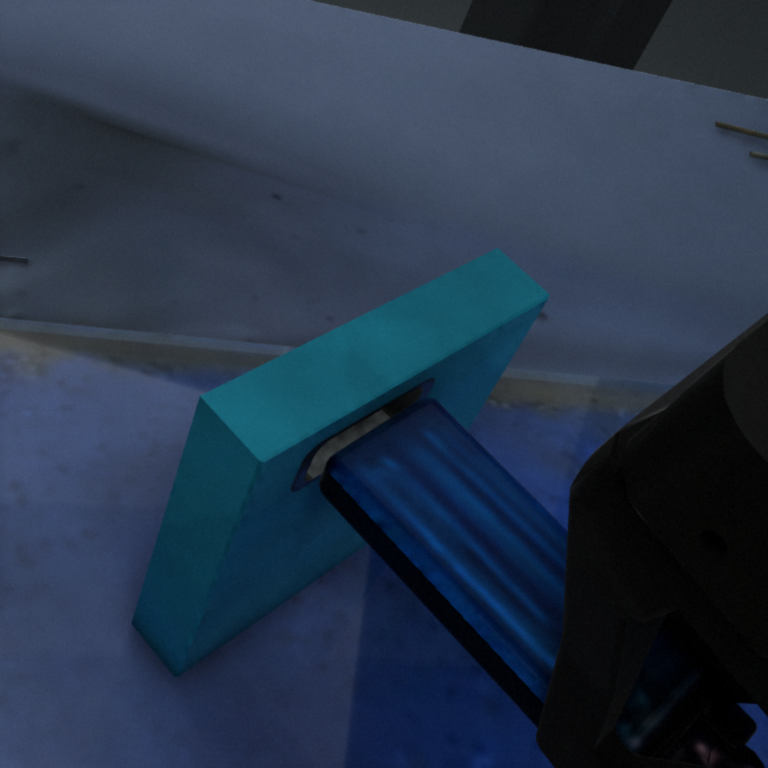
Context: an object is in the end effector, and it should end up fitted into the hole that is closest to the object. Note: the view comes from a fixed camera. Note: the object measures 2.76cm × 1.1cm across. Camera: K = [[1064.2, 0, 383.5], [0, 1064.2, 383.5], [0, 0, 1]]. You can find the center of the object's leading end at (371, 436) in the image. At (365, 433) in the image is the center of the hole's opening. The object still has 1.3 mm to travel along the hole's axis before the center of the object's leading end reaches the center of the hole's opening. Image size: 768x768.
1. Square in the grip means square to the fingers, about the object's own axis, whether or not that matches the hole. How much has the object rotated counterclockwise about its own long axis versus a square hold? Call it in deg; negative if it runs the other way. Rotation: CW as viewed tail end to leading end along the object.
+2
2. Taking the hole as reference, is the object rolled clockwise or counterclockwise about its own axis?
counterclockwise
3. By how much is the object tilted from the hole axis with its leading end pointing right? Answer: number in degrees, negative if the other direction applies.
0
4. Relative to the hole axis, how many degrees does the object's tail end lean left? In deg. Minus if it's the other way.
0
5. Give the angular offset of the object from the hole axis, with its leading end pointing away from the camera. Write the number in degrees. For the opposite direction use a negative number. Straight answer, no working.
+1
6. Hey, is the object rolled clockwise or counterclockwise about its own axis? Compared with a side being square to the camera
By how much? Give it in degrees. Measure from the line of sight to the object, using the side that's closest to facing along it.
clockwise, 34°
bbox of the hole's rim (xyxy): [300, 382, 427, 486]
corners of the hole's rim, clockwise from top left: (318, 446), (427, 382), (406, 421), (300, 486)
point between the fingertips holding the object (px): (617, 714)
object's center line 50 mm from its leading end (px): (570, 643)
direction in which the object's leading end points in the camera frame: [-0.67, -0.67, 0.32]
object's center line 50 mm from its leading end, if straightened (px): (571, 642)
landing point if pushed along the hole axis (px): (366, 431)
